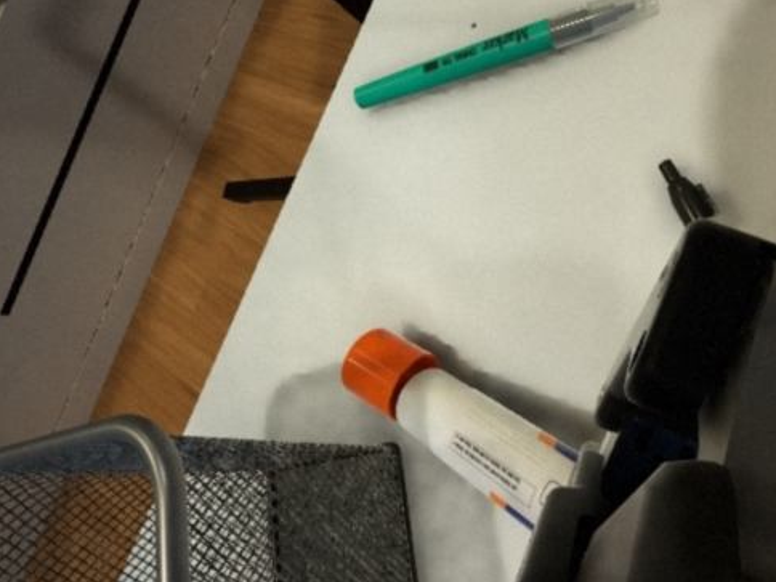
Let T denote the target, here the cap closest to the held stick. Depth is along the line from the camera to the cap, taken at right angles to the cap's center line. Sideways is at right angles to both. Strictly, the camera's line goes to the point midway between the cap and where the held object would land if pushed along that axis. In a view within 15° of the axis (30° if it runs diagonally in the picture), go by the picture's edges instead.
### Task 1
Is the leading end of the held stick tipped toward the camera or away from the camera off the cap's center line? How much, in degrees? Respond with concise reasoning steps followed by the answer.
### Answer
If it were straight, the held stick would be seen about 63° from end-on
It's seen about 46° from end-on
Its back end leans 63 - 46 = 17° toward the camera, so its leading end points away from the camera
Answer: 17 degrees away
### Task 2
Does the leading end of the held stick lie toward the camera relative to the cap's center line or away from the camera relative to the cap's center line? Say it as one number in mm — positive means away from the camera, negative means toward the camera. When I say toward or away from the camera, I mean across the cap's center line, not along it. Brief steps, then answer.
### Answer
Leading end at [425, 399], cap at [414, 387]
Gap along the axis ≈ 5.0 mm
Pushed straight in, it lands at [414, 393]
Its miss has a component of 3.1 px away from the camera
Scale that way ≈ 1.3 px/mm
Offset = 3.1 / 1.3 = 2.4 mm
Answer: 2.4
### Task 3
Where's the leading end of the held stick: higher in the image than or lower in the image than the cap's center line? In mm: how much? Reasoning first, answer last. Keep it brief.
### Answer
Leading end at [425, 399], cap at [414, 387]
Gap along the axis ≈ 5.0 mm
Pushed straight in, it lands at [414, 393]
Its miss has a component of 5.0 px down in the image
Scale that way ≈ 2.79 px/mm
Offset = 5.0 / 2.79 = 1.8 mm
Answer: 1.8 mm lower
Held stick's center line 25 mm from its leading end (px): [468, 430]
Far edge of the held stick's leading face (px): [444, 411]
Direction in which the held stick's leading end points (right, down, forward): [-0.69, -0.26, 0.68]
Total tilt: 17 degrees
